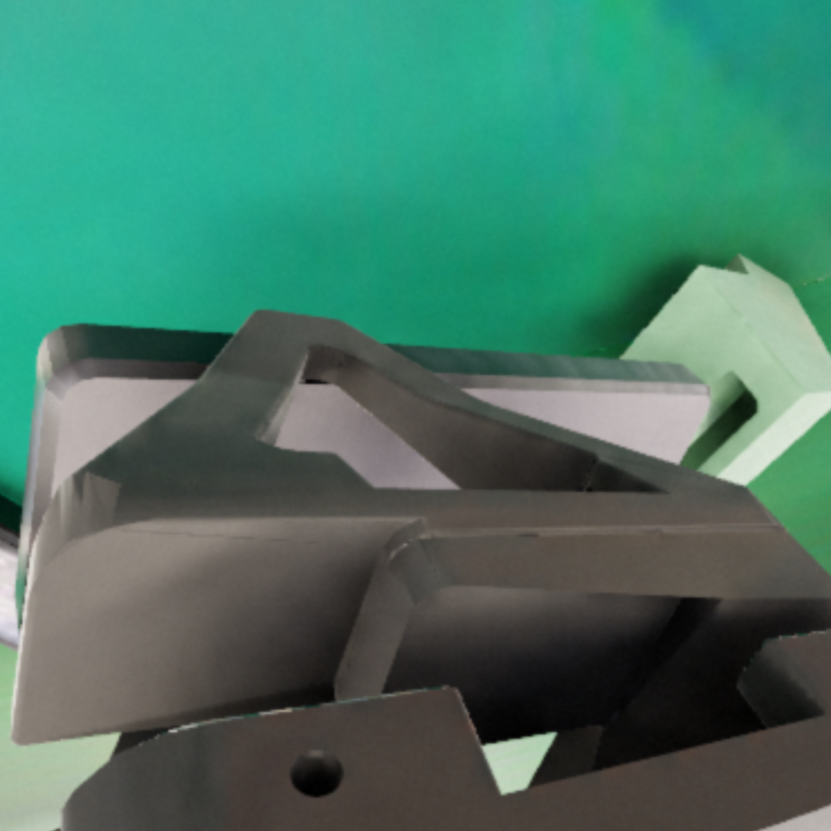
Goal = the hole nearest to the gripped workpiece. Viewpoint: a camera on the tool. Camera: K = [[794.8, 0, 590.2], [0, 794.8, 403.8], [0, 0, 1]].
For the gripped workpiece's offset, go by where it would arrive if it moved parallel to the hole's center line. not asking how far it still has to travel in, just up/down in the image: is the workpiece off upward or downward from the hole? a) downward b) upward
a

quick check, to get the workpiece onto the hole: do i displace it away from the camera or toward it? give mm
away from the camera, 2.9 mm

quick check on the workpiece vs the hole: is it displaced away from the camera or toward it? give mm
toward the camera, 2.9 mm

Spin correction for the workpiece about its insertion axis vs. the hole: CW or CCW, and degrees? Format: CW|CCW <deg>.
CW 15.1

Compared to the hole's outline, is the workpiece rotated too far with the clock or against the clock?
against

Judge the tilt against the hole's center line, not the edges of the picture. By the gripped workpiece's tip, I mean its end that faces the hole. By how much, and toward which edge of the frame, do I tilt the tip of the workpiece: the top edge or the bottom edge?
4.6° toward the top edge

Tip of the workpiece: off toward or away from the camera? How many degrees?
Toward, 9.9°

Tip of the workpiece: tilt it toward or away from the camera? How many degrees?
Away, 9.9°

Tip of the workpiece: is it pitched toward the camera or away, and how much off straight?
Toward, 9.9°
